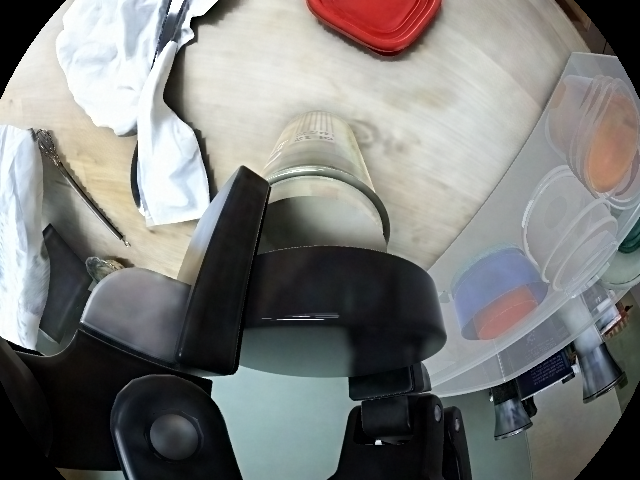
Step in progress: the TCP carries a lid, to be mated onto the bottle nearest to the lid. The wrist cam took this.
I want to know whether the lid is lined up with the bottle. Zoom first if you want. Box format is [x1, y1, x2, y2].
[190, 90, 500, 400]
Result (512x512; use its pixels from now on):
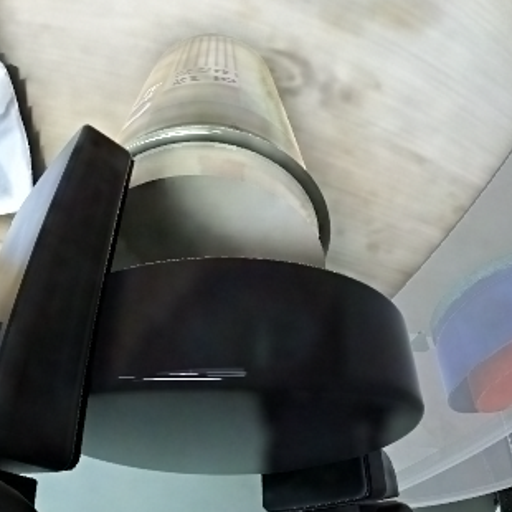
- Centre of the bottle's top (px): [199, 284]
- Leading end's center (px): [223, 369]
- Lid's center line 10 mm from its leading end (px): [223, 440]
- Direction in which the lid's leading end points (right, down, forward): [0.01, -0.76, 0.65]
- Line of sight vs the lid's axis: 67 deg
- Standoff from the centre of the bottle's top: 20 mm
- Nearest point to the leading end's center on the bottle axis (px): [194, 383]
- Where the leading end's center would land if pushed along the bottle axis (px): [223, 268]

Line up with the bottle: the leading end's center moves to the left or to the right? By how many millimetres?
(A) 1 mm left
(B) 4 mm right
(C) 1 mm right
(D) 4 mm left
D

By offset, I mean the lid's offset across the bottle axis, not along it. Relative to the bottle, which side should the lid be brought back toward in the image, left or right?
Left

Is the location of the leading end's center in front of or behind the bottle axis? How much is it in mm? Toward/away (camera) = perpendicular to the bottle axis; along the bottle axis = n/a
In front, 4 mm

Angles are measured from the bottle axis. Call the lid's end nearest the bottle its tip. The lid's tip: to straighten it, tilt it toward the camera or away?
Away, by 8°.

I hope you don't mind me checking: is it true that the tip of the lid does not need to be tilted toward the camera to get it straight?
Yes
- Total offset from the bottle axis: 6 mm
